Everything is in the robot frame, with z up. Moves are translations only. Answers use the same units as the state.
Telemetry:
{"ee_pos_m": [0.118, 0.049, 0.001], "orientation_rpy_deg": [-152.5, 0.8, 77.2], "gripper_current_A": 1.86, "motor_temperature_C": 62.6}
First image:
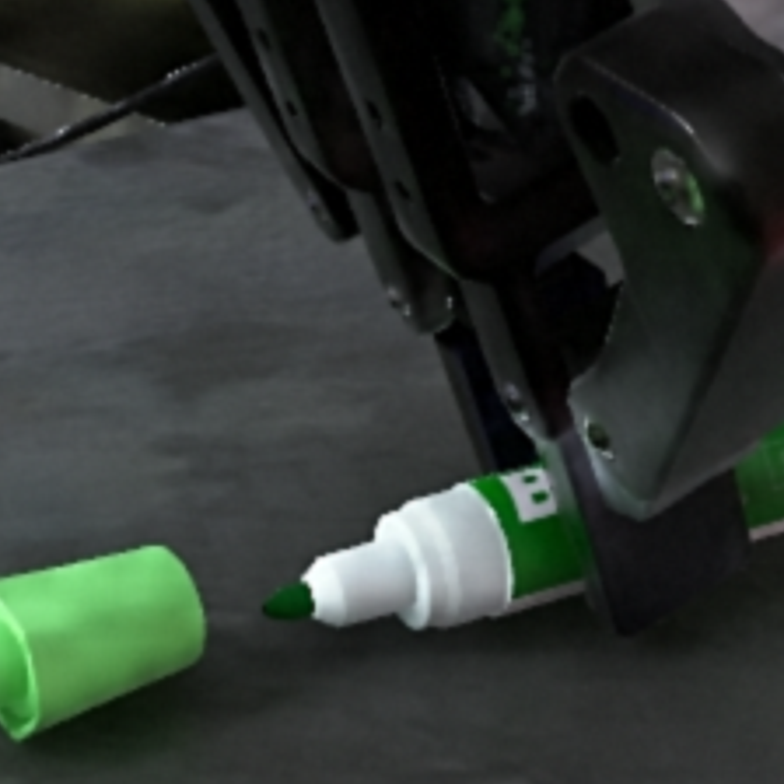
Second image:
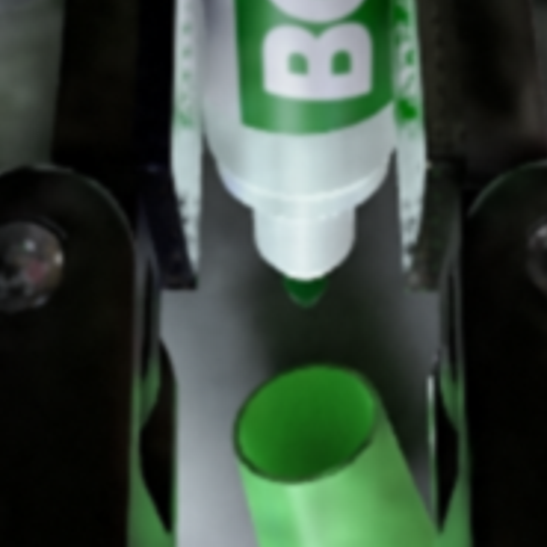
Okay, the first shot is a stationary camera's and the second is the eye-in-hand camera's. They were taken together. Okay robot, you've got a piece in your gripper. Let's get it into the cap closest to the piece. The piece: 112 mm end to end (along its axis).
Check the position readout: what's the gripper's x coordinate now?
0.118

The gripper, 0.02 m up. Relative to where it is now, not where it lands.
[0.000, 0.000, 0.020]
